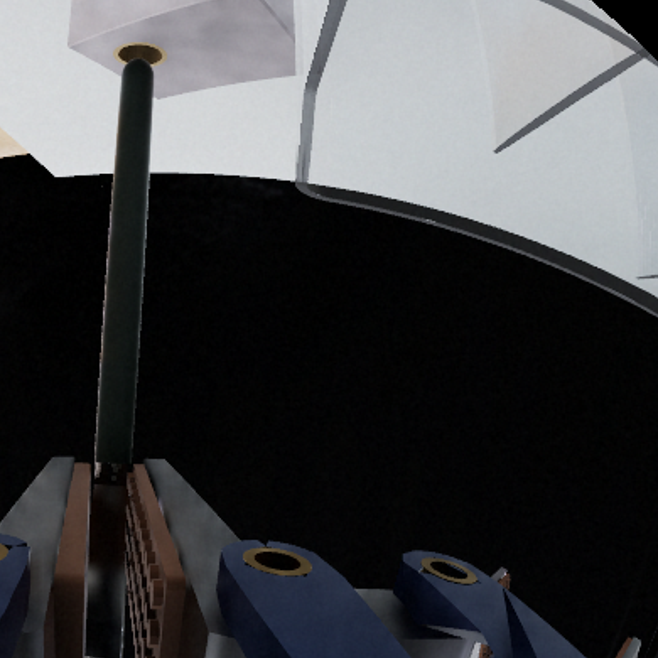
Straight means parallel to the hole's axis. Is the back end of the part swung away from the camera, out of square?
No
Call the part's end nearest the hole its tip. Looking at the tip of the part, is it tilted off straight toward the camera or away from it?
Away
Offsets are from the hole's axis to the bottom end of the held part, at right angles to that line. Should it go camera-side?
No.
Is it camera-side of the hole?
Yes.
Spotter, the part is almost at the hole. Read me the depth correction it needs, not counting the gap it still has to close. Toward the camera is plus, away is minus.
-2.1 mm
